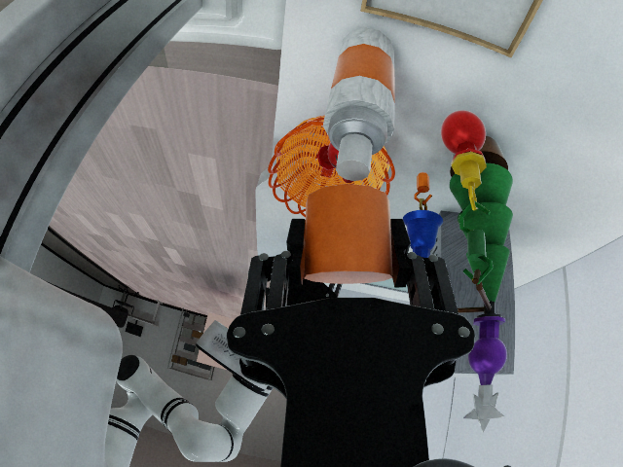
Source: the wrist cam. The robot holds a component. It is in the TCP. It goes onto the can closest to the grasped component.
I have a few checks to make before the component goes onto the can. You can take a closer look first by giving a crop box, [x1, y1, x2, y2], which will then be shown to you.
[290, 110, 490, 310]
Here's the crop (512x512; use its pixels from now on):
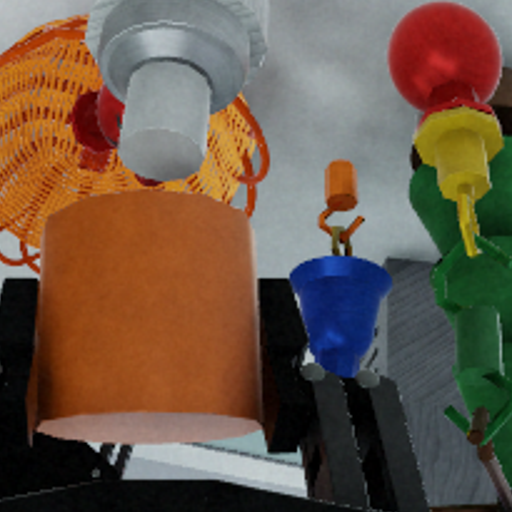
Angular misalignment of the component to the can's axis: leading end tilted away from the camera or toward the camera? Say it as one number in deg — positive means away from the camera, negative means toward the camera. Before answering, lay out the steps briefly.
If it were straight, the component would be seen about 58° from end-on
It's seen about 68° from end-on
Its back end leans 68 - 58 = 10° away from the camera, so its leading end points toward the camera
So: -10
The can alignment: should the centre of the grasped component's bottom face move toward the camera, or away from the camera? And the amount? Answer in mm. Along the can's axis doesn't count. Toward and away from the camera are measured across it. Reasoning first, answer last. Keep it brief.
Leading end at (147, 233), can at (160, 156)
Gap along the axis ≈ 17.4 mm
Pushed straight on, it lands at (157, 165)
Its miss has a component of 10.0 px away from the camera
Scale that way ≈ 2.84 px/mm
Offset = 10.0 / 2.84 = 3.5 mm
So: toward, 3.5 mm
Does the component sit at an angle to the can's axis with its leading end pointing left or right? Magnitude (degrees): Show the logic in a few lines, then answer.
Leading end at (147, 233)
30 mm back along its center line: (149, 379)
If it were straight, that would be at (127, 369)
The difference has a component of 23.3 px right
At about 5.32 px/mm, that's 23.3 / 5.32 = 4.4 mm
Its back end leans asin(4.4 / 30) = 8° that way, so its leading end points left
So: left, 8 degrees
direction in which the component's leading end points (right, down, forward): [0.02, -0.96, 0.28]
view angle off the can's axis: 52 degrees
